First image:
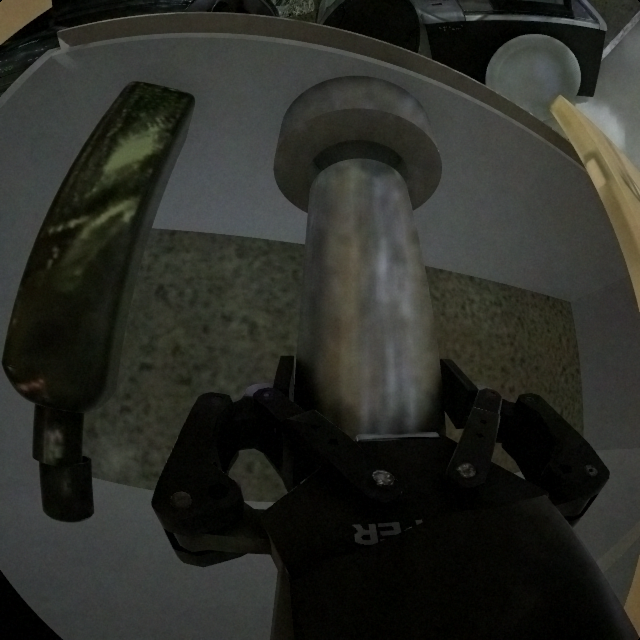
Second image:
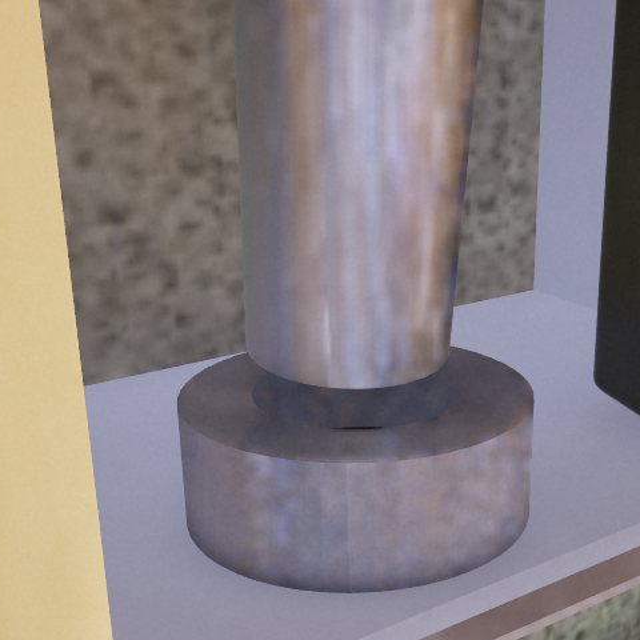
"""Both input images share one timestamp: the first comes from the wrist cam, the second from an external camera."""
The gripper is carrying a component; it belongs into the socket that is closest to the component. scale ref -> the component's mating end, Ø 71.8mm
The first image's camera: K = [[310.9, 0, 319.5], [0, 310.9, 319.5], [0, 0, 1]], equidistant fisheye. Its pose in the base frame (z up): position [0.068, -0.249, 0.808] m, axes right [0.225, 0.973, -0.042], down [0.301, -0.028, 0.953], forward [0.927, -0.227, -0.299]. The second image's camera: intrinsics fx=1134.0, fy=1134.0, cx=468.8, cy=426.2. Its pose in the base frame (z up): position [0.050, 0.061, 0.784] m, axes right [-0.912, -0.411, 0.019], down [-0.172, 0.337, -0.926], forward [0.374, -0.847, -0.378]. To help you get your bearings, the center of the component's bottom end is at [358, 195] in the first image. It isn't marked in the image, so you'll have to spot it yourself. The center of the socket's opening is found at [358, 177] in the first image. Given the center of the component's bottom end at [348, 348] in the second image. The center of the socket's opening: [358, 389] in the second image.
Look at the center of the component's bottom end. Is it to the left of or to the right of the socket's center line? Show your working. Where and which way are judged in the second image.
Leading end at [348, 348], socket at [358, 389]
Gap along the axis ≈ 14.8 mm
Pushed straight in, it lands at [349, 387]
Its miss has a component of 8.4 px to the left
Scale that way ≈ 2.84 px/mm
Offset = 8.4 / 2.84 = 3.0 mm
=> Left

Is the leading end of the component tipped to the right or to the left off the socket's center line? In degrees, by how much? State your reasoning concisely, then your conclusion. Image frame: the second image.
Leading end at [348, 348]
50 mm back along its center line: [352, 208]
If it were straight, that would be at [345, 205]
The difference has a component of 7.1 px to the right
At about 3.03 px/mm, that's 7.1 / 3.03 = 2.3 mm
Its back end leans asin(2.3 / 50) = 3° that way, so its leading end points to the left
=> Left, 3°

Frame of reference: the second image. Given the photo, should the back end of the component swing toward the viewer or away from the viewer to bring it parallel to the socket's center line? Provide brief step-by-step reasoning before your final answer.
If it were straight, the component would be seen about 72° from end-on
It's seen about 67° from end-on
Its back end leans 72 - 67 = 5° toward the viewer, so its leading end points away from the viewer
=> Away
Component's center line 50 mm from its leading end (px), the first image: [362, 251]
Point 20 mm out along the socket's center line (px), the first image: [358, 197]
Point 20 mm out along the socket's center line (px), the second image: [357, 335]
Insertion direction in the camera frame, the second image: [-0.02, 0.93, 0.38]
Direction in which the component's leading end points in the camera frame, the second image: [-0.07, 0.89, 0.44]
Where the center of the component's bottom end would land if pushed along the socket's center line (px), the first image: [358, 180]

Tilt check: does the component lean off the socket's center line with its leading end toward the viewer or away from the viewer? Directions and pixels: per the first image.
Away

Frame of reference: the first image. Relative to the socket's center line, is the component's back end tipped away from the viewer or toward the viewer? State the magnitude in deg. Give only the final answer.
Toward, 5°
